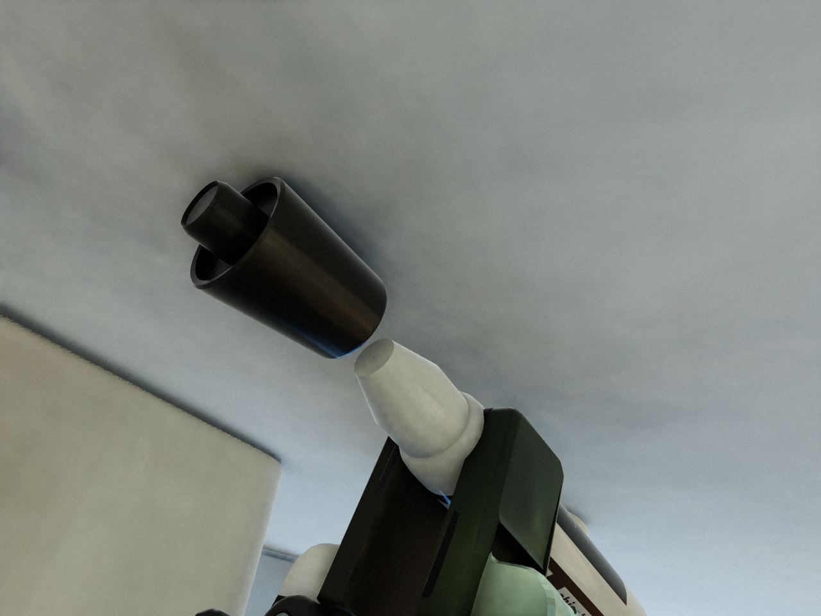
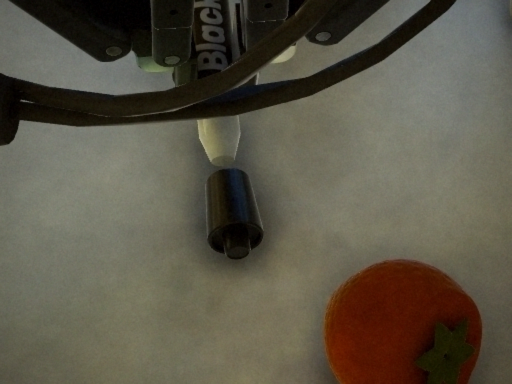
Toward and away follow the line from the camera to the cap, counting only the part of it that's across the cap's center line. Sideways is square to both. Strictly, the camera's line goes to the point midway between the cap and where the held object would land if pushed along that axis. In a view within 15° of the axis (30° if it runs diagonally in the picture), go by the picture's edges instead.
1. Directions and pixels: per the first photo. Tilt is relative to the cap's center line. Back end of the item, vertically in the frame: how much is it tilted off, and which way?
11°, down

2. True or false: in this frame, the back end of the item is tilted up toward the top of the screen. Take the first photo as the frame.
False

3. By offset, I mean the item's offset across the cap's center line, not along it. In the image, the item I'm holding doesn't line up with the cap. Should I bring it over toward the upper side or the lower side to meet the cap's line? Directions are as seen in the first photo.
upper

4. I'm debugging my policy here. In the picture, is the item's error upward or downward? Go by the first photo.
Downward

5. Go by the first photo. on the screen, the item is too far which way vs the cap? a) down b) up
a

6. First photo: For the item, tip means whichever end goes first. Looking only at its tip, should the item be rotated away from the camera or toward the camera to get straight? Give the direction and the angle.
Toward the camera, 6°

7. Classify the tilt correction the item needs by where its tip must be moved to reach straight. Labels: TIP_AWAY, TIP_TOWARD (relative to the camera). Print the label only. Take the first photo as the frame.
TIP_TOWARD

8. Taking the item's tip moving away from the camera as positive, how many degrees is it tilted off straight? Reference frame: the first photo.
6°

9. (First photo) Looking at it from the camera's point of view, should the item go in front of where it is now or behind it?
behind

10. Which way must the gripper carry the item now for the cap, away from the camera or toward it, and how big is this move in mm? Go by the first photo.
Away from the camera, 3.0 mm.

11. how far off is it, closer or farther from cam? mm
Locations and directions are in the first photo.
closer, 3.0 mm
